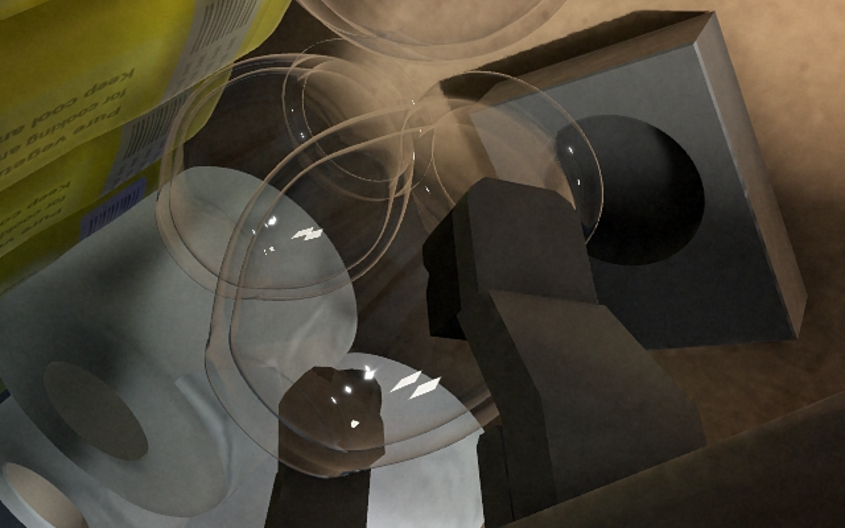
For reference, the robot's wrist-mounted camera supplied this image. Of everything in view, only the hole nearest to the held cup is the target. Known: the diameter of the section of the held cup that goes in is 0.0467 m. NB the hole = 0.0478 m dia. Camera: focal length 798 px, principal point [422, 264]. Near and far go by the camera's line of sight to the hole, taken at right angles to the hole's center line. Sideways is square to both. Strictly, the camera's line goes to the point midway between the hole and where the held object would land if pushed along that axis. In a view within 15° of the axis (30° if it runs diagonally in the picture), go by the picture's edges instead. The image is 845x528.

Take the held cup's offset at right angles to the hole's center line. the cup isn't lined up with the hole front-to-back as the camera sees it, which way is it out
forward, toward the camera
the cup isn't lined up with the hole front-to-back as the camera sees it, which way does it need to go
back, away from the camera
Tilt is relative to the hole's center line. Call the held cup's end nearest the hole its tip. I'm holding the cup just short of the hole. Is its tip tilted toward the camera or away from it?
Toward the camera.
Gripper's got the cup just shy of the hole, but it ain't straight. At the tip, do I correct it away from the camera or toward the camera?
Away
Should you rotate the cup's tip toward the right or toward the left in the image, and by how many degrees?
Toward the left, 3°
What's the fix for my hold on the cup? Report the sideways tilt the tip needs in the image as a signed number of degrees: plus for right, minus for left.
-3°
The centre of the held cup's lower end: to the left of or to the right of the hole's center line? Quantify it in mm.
26 mm left
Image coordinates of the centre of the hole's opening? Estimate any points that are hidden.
[615, 194]
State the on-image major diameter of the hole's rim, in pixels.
174
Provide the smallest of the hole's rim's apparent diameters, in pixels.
144
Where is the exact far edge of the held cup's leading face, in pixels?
[467, 230]
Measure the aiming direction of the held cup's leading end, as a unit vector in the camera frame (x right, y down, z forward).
[0.53, -0.57, 0.63]
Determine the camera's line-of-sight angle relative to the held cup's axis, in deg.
42
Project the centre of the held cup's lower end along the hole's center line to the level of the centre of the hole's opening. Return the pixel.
[584, 74]
